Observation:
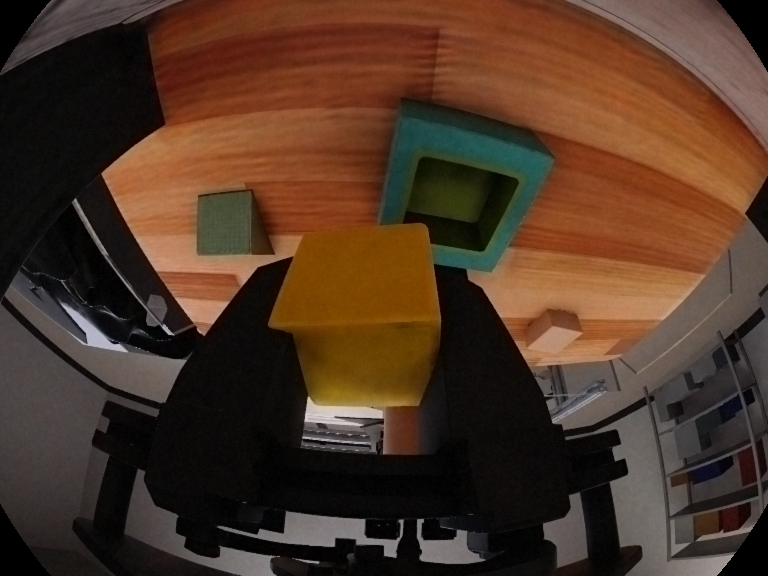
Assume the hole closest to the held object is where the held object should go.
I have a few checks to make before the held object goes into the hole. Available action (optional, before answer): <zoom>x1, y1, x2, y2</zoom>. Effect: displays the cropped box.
<zoom>200, 80, 660, 540</zoom>
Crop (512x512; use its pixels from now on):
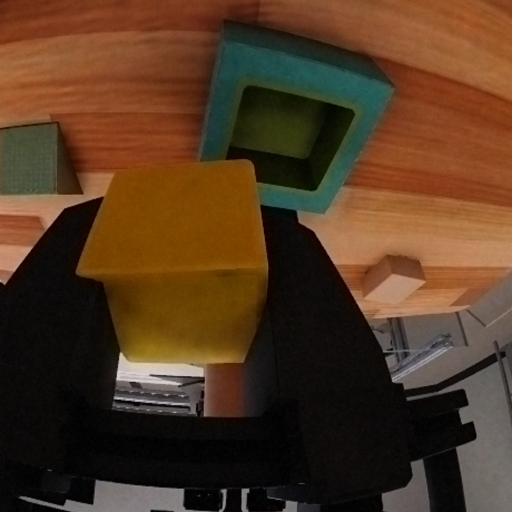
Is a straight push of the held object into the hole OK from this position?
No. Swing the held object's back end 8 degrees further from the camera, pivoting on its leading end. Roll it 16 degrees clockwise, as seen from its back end. Shift the held object 2.6 cm to the right and 0.5 cm further from the camera. Then guide it straight in.
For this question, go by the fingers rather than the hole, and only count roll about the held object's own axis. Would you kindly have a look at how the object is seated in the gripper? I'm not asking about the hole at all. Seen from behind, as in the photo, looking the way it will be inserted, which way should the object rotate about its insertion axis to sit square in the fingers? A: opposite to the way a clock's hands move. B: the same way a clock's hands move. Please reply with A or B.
B
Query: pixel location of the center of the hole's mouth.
(286, 144)
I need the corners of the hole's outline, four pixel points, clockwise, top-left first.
(244, 83), (357, 110), (315, 192), (221, 176)
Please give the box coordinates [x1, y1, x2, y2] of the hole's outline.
[221, 83, 357, 192]
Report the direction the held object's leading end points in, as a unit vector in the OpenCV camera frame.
[0.03, -0.68, 0.73]
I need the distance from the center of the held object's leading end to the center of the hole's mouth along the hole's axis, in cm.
3.1
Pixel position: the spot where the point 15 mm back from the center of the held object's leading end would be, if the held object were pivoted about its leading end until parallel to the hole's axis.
(186, 273)
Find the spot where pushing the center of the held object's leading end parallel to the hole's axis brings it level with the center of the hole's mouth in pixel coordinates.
(197, 137)
